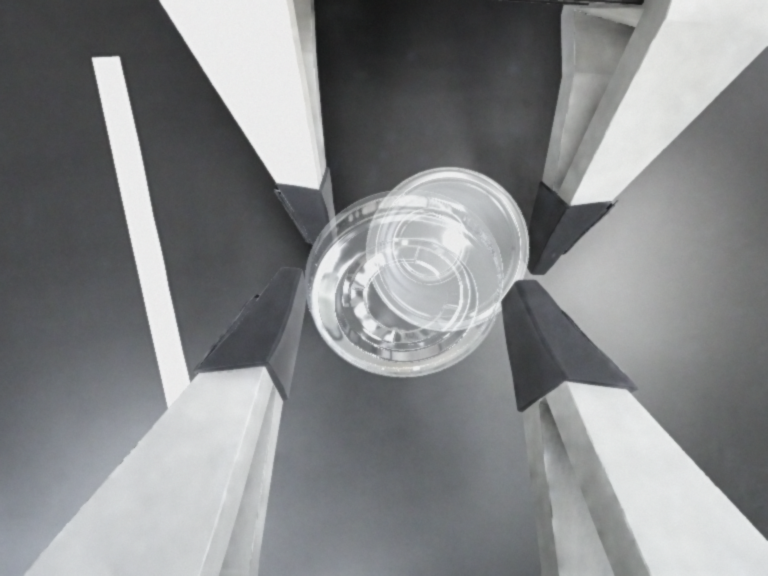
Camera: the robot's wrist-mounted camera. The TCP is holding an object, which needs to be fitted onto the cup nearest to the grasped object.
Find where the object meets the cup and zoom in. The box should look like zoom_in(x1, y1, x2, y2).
zoom_in(130, 90, 540, 500)
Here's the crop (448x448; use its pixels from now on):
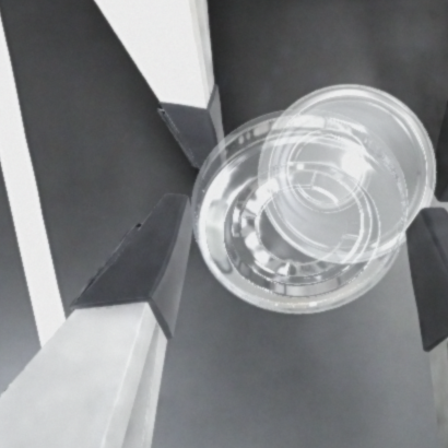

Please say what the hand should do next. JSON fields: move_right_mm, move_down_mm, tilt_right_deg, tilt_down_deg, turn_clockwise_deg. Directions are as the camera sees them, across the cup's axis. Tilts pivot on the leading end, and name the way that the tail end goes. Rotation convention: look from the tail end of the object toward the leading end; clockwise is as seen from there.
{"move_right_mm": 13.0, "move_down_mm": -7.9, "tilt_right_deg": 1, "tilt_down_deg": -21, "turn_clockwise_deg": 0}
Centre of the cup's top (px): [348, 176]
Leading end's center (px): [299, 215]
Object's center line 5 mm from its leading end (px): [300, 227]
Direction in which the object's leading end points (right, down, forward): [-0.02, -0.48, 0.88]
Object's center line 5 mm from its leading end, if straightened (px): [301, 219]
